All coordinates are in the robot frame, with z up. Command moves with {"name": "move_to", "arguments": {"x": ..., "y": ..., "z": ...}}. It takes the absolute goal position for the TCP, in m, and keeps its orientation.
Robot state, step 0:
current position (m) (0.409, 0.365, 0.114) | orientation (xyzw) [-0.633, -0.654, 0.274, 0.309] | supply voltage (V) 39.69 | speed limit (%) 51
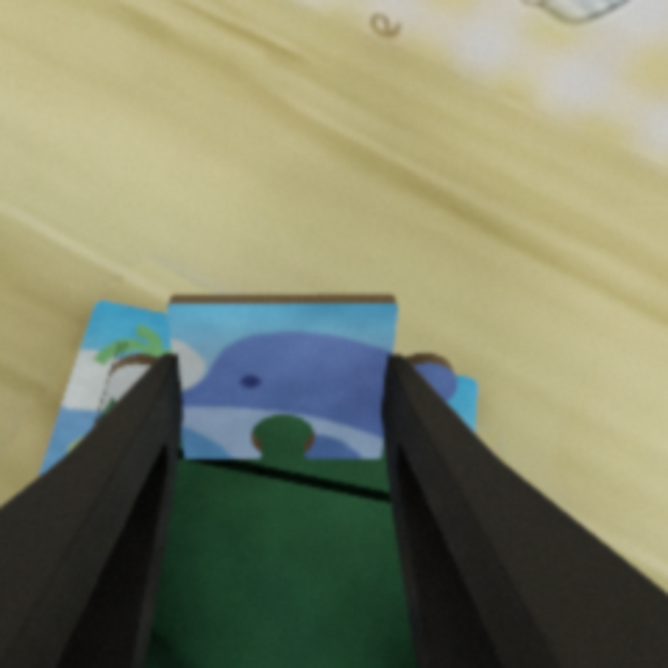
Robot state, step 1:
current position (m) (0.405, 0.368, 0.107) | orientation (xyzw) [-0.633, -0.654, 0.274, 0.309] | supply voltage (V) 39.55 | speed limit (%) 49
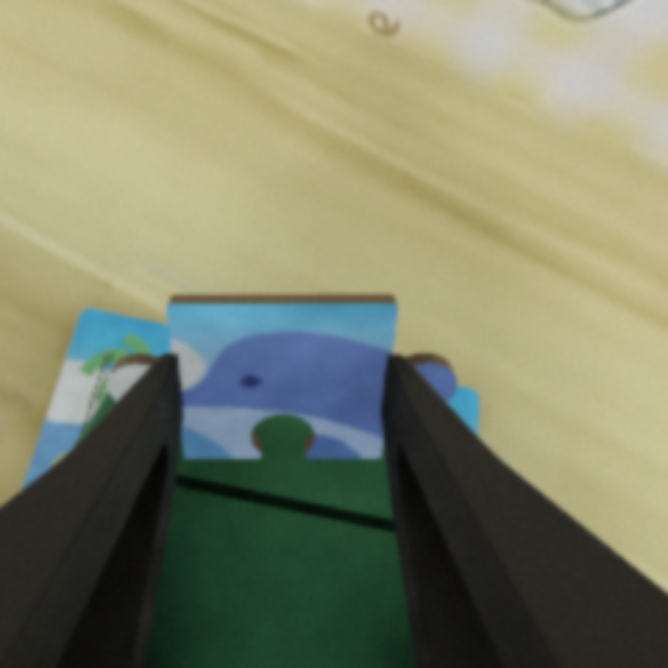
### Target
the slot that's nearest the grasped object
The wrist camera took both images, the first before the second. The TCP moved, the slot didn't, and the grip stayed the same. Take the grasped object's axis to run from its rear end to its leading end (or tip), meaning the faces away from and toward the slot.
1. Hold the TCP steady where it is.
{"name": "move_to", "arguments": {"x": 0.405, "y": 0.368, "z": 0.107}}
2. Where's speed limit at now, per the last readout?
49%
